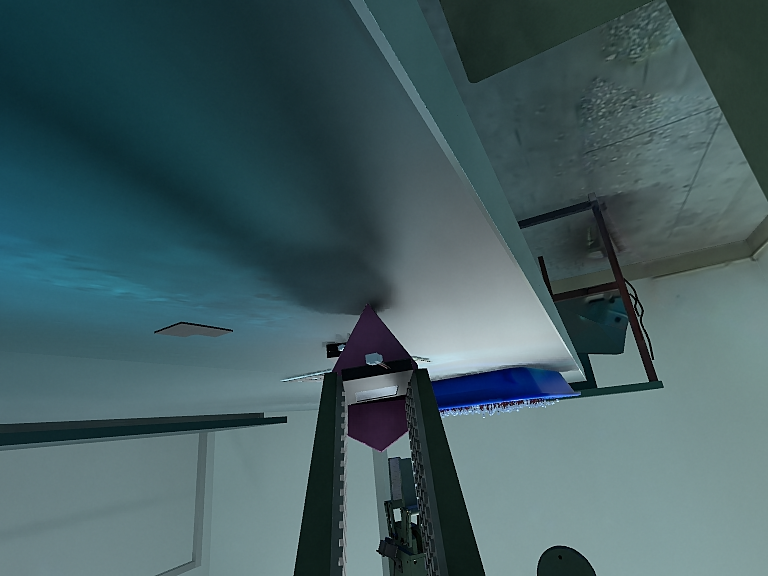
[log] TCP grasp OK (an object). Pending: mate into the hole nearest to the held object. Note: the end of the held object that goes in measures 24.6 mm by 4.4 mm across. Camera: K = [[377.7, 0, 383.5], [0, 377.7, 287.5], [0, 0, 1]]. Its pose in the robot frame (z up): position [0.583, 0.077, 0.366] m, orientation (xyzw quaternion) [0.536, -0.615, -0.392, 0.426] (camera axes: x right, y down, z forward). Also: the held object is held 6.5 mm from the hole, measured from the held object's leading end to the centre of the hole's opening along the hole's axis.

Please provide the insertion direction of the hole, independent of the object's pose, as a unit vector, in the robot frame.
[-1.00, 0.00, 0.00]
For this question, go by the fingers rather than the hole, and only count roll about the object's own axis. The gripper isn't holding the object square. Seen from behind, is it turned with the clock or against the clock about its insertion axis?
It's turned against the clock.
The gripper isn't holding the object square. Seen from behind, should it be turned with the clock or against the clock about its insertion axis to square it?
It should be turned with the clock.
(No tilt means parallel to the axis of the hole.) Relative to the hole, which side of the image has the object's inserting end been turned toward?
Left
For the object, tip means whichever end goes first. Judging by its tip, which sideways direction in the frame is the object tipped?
Left
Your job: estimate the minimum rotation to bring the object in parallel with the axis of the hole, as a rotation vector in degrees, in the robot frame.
[0, -12, 7]
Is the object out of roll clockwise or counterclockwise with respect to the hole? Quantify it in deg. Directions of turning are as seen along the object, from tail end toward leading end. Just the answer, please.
Counterclockwise, 5°
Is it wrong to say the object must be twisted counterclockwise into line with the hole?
Yes
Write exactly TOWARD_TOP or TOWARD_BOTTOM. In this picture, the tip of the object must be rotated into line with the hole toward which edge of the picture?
TOWARD_TOP
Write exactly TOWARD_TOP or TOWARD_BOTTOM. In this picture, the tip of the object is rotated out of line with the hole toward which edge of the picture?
TOWARD_BOTTOM
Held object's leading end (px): (375, 394)
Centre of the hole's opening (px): (376, 396)
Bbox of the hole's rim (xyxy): [345, 386, 406, 406]
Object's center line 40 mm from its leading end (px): (377, 359)
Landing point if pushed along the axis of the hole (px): (376, 395)
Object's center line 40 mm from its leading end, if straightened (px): (364, 386)
